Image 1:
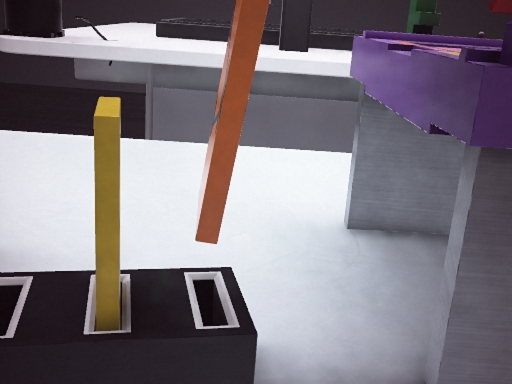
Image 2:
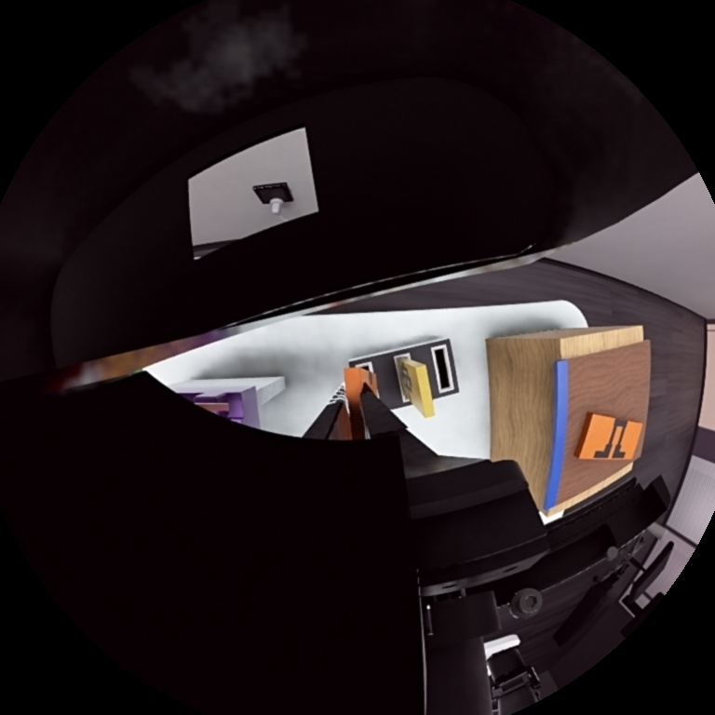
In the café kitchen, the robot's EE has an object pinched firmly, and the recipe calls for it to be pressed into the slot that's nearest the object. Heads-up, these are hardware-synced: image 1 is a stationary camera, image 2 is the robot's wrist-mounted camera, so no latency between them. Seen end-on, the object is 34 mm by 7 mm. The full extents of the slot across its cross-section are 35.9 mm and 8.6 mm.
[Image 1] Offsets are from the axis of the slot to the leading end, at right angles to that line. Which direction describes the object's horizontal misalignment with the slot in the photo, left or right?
Left
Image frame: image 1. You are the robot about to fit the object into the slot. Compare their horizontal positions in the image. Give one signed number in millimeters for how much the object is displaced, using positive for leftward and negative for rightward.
+2.2 mm
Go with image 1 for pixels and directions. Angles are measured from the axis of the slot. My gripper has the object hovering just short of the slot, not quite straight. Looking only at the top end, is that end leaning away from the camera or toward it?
Toward the camera.
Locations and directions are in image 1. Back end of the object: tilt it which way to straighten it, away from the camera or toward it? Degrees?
Away from the camera, 9.3°
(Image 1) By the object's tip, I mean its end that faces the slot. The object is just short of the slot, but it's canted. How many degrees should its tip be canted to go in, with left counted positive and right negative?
-7.7°
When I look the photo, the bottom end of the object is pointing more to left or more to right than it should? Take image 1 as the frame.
left
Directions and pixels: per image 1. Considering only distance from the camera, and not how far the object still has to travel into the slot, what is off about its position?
It is too far from the camera
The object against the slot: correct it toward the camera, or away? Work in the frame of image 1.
toward the camera
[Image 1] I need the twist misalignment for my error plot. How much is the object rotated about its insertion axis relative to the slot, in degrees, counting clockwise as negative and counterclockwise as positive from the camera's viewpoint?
-7.4°
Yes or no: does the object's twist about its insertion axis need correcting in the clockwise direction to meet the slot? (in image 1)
No
